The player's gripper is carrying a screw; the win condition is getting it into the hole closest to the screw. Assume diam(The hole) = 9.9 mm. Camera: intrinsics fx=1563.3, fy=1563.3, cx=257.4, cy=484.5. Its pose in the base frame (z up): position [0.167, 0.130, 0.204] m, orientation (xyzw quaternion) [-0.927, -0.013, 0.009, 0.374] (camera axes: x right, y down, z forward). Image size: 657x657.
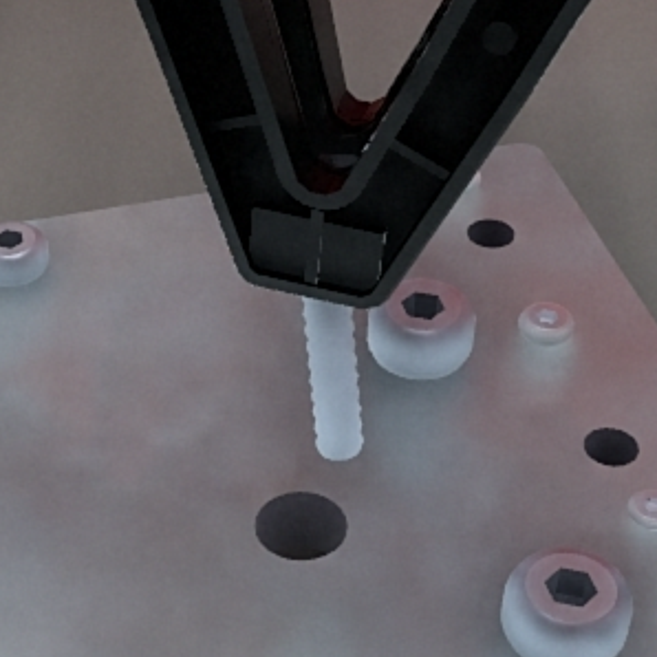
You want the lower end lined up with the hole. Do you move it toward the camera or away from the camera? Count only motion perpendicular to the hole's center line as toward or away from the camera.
toward
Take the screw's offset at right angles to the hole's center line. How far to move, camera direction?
3 mm toward the camera.
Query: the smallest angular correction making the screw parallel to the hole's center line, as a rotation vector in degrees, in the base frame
[11, 6, 0]
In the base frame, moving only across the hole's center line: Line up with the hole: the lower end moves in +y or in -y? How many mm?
-y, 3 mm
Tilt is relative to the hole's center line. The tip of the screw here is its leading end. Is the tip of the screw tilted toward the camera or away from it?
toward
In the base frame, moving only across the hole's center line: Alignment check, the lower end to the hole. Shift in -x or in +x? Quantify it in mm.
-x, 4 mm
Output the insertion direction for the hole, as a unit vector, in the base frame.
[0.00, 0.00, -1.00]
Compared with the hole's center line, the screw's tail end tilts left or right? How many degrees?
left, 6 degrees
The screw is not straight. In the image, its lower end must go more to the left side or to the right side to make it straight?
left
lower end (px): (340, 448)
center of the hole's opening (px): (301, 525)
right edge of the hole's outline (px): (348, 527)
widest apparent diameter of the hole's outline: 93 px
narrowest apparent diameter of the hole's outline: 69 px
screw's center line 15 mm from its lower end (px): (329, 322)
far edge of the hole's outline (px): (302, 491)
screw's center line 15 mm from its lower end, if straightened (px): (345, 339)
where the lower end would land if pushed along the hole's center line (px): (337, 504)
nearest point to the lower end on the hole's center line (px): (302, 470)
